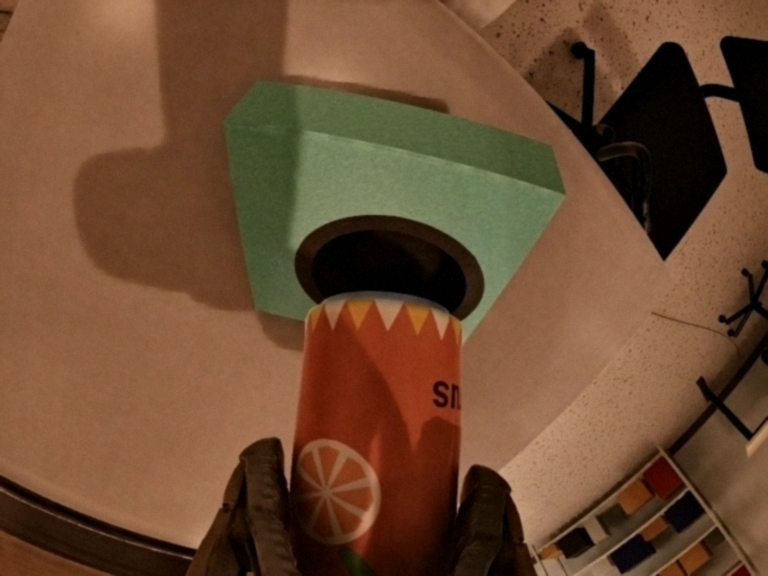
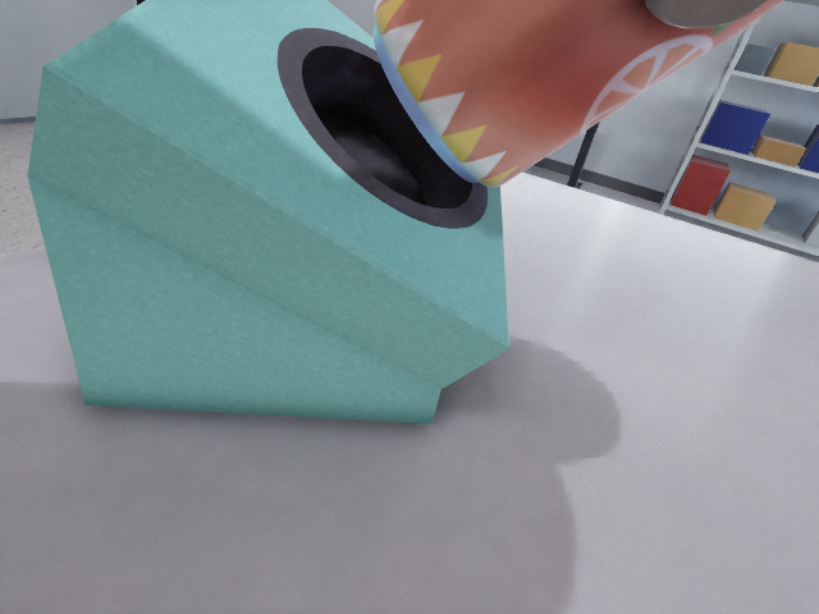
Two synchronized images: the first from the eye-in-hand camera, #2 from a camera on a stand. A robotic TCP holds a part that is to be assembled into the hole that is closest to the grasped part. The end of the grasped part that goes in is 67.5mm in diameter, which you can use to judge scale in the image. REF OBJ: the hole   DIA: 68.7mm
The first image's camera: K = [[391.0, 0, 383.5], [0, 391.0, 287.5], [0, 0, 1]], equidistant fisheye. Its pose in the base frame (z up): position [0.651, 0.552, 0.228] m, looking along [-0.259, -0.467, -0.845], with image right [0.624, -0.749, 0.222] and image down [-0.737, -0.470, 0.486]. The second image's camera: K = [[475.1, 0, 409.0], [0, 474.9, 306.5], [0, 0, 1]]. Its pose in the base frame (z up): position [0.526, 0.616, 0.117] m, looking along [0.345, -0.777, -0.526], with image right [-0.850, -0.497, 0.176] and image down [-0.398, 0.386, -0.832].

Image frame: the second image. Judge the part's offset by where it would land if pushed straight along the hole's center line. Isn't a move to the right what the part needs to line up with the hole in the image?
No
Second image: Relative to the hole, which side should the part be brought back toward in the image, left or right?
Left
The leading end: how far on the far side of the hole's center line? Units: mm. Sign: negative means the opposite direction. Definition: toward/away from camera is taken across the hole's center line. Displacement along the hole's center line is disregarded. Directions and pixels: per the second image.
+2
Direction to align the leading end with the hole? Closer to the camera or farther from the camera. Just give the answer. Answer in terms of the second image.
closer
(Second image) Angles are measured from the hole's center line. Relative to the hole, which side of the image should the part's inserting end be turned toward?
Right
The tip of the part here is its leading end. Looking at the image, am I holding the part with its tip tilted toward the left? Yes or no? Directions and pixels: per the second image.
Yes
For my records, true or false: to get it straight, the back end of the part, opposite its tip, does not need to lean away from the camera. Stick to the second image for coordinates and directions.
True
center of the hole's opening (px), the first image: (387, 285)
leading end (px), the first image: (384, 311)
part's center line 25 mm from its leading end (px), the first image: (381, 368)
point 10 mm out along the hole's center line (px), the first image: (384, 304)
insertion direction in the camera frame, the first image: [0.14, -0.80, 0.58]
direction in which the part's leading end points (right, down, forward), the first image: [0.06, -0.93, 0.35]
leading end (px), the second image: (428, 109)
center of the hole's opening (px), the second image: (396, 125)
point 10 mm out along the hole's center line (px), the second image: (414, 102)
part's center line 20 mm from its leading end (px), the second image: (480, 68)
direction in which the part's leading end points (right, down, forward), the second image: [-0.78, 0.45, 0.43]
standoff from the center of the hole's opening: 11 mm
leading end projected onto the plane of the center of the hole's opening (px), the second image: (408, 133)
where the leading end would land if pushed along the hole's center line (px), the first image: (388, 292)
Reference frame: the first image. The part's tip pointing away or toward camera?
toward
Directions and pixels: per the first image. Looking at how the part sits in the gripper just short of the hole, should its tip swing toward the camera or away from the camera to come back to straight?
Its tip should swing 15° away from the camera.
